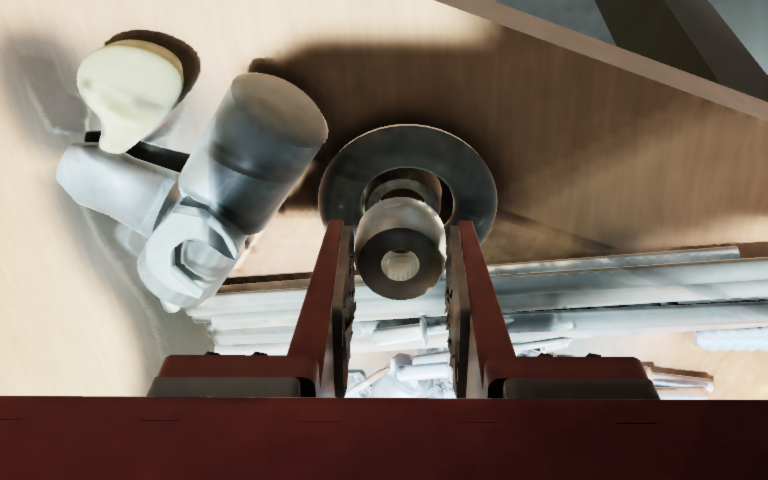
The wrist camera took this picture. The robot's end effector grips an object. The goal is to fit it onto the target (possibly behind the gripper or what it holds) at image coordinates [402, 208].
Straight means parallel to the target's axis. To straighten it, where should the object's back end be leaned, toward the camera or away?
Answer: It should be leaned away from the camera.
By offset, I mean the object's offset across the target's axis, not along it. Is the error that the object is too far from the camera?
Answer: No
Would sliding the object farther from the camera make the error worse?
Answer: No
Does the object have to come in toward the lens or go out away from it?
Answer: out
